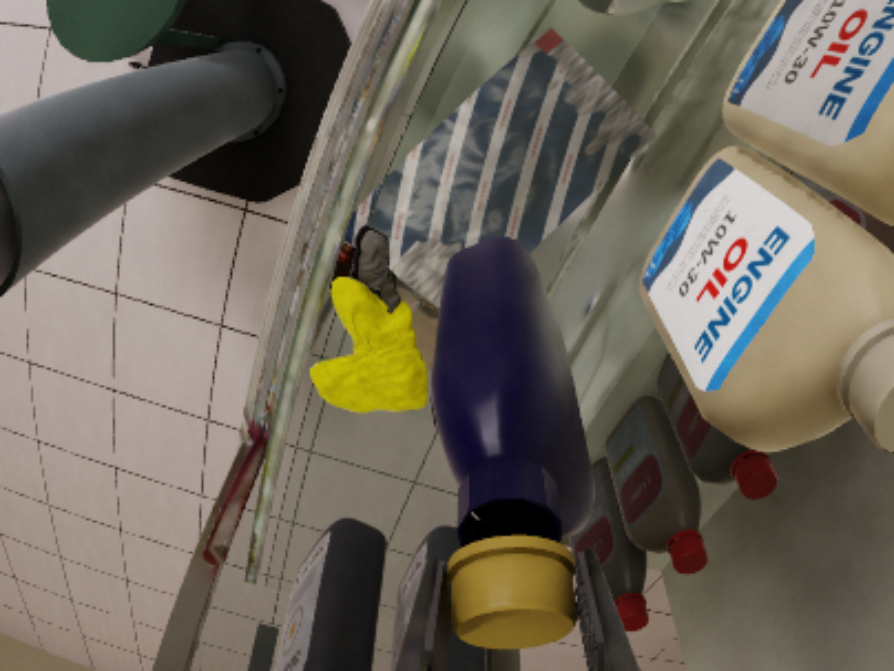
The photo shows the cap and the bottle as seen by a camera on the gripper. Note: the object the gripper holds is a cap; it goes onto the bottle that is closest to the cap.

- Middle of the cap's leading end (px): [511, 566]
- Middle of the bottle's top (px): [509, 534]
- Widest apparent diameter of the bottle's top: 104 px
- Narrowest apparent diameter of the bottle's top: 70 px
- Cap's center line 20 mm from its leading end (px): [514, 618]
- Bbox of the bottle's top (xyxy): [457, 497, 561, 568]
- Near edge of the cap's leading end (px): [509, 535]
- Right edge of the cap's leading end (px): [574, 562]
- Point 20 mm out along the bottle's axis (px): [512, 576]
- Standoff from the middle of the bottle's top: 15 mm
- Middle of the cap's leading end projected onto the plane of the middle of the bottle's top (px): [509, 535]
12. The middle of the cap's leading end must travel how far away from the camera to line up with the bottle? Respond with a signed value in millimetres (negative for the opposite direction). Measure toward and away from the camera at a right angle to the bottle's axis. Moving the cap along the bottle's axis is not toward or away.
0
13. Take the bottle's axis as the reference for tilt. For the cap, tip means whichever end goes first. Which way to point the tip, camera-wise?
Away from the camera.
